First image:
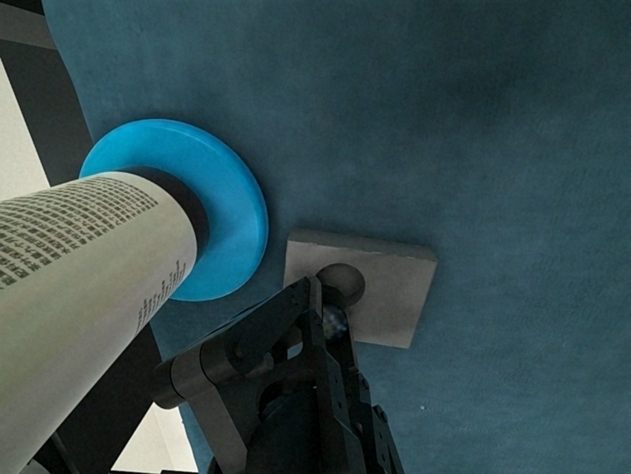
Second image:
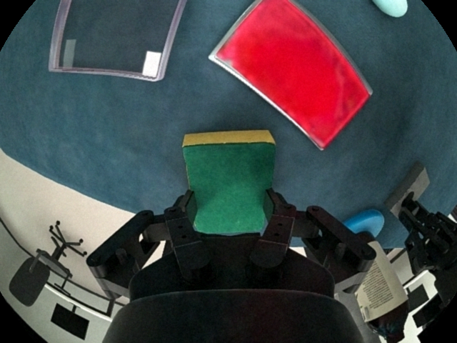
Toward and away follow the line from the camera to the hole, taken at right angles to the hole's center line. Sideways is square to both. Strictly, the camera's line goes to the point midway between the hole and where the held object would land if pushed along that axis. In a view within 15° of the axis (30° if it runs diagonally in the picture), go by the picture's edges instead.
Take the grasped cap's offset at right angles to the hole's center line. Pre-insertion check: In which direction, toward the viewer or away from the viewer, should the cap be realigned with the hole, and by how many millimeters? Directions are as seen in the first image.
Toward the viewer, 12.6 mm
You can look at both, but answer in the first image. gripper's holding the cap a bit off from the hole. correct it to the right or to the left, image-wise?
to the right
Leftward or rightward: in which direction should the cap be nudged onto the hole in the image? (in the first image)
Rightward
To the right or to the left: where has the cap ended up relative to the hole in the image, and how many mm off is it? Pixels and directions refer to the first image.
To the left, 9.4 mm
